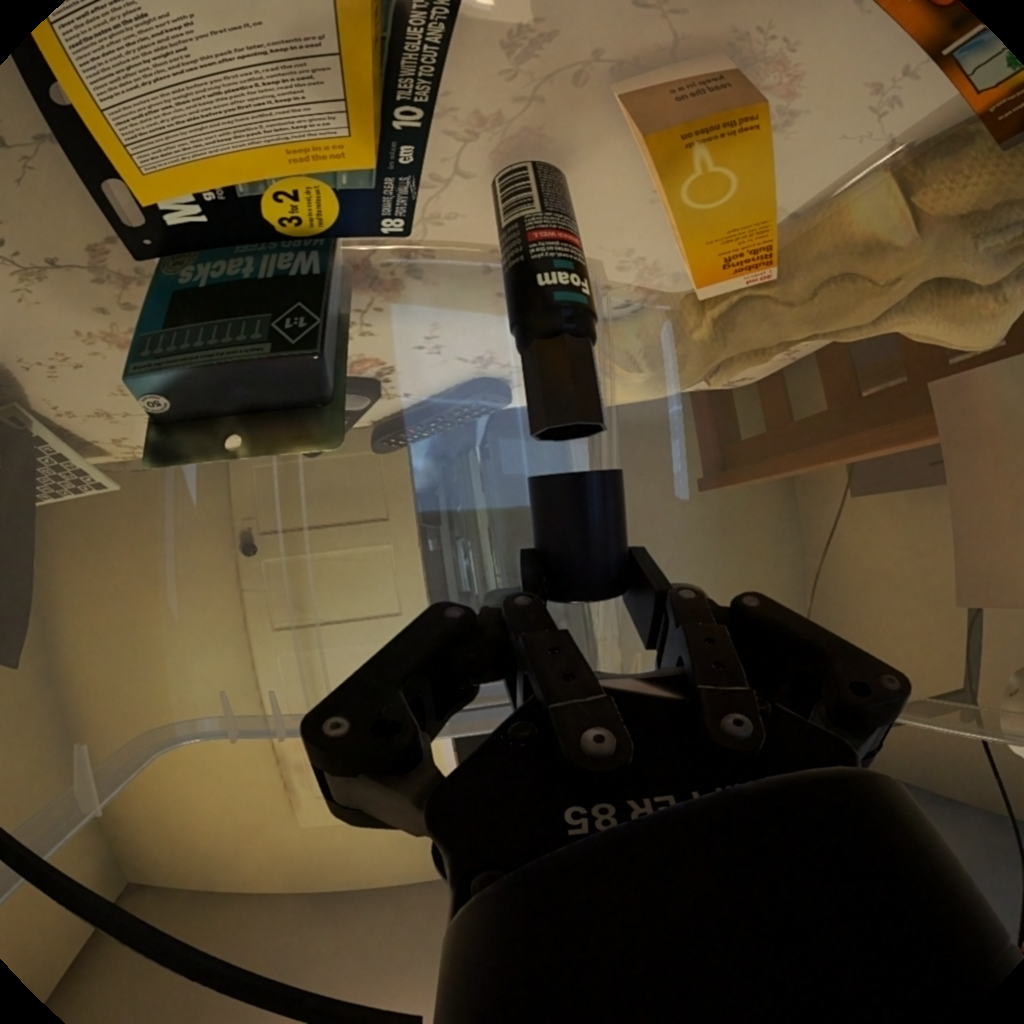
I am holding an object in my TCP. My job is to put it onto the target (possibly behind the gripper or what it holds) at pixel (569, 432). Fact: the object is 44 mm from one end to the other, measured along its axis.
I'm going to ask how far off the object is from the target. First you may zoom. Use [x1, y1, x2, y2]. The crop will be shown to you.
[430, 390, 670, 630]
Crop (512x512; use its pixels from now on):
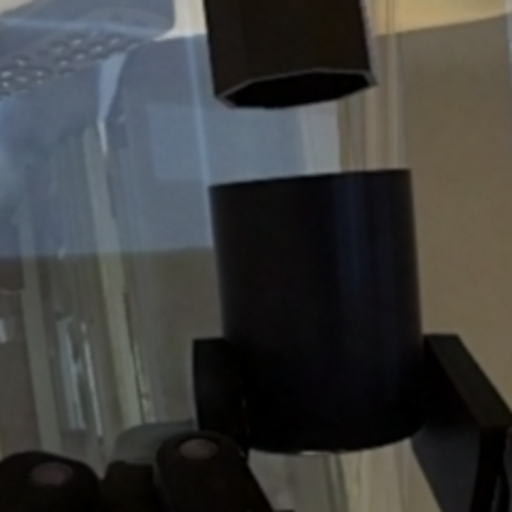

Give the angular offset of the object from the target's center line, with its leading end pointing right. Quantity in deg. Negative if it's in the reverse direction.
2

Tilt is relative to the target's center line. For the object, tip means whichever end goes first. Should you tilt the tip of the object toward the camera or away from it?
away

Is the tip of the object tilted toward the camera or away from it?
toward
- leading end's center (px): x=309, y=177
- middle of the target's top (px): x=297, y=91
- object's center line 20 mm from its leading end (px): x=319, y=295
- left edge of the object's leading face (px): x=207, y=186
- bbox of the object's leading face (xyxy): [207, 168, 411, 186]
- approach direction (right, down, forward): [-0.11, -0.99, 0.07]
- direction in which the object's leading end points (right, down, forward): [-0.09, -1.00, -0.05]
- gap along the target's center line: 15.2 mm
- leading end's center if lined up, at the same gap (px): x=309, y=178
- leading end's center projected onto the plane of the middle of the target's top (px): x=297, y=89
